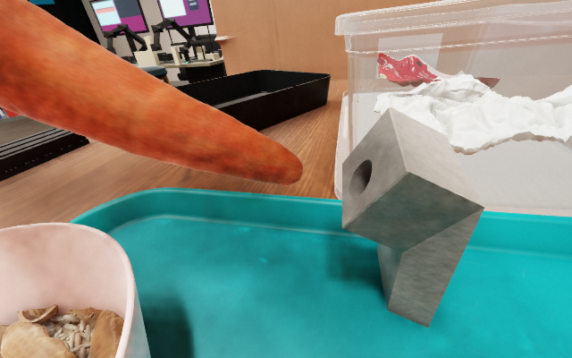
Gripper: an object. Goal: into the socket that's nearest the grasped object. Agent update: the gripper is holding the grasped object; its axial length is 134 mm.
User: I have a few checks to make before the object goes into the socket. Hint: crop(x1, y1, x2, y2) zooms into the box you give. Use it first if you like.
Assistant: crop(170, 40, 480, 350)
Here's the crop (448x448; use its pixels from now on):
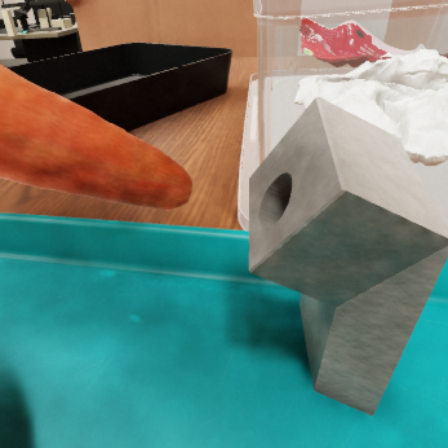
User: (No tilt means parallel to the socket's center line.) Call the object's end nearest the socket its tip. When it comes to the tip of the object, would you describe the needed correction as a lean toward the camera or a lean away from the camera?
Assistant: Toward
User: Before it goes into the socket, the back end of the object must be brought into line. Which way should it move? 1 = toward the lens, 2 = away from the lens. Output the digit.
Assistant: 2
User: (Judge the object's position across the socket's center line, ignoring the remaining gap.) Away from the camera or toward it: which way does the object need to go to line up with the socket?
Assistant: away
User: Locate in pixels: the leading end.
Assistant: (191, 196)
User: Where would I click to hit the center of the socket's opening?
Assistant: (275, 200)
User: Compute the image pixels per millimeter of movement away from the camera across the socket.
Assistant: 1.9
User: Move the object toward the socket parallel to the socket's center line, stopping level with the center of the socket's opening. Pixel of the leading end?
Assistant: (266, 228)
